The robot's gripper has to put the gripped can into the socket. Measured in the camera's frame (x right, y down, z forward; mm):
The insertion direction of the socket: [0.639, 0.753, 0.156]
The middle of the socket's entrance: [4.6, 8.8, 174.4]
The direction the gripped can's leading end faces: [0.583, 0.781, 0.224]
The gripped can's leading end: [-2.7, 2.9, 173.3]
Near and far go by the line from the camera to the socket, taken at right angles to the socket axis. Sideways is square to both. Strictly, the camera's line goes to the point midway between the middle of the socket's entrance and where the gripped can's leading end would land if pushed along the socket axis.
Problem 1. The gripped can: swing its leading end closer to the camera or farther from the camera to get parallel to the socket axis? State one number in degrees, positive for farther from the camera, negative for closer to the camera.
-4

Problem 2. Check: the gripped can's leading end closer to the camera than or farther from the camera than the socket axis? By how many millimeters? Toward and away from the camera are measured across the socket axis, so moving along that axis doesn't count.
0 mm

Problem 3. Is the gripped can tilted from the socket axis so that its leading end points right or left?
left

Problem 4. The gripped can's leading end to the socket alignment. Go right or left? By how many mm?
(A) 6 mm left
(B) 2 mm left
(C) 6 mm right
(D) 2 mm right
D
